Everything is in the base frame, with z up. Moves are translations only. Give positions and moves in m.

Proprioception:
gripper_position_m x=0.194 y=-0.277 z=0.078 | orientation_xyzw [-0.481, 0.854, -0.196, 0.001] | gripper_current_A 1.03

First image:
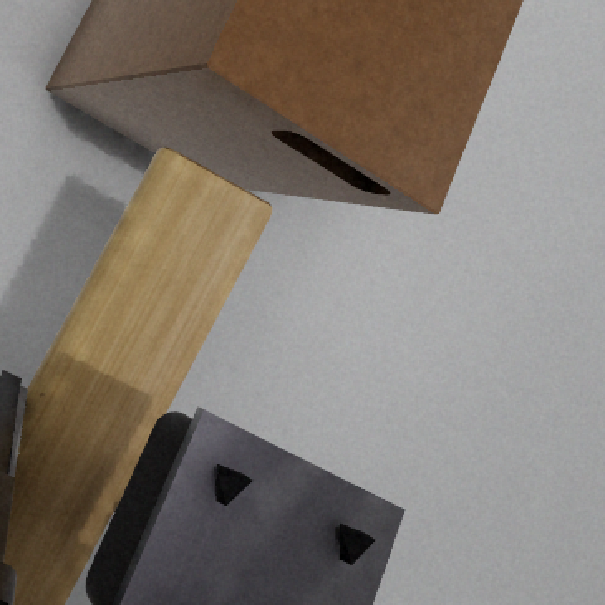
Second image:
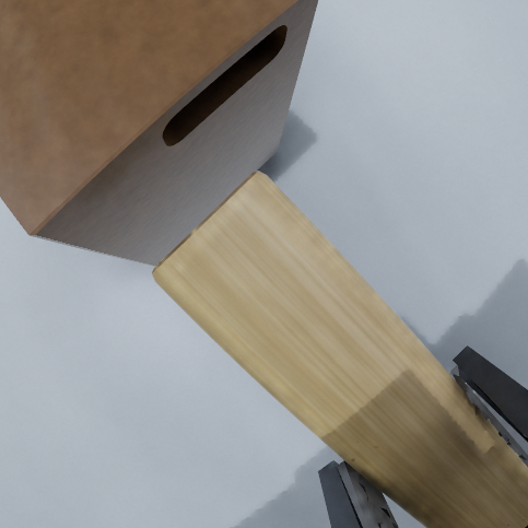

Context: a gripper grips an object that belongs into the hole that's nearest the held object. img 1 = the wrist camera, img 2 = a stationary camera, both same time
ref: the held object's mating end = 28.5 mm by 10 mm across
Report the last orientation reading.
[-0.481, 0.854, -0.196, 0.001]
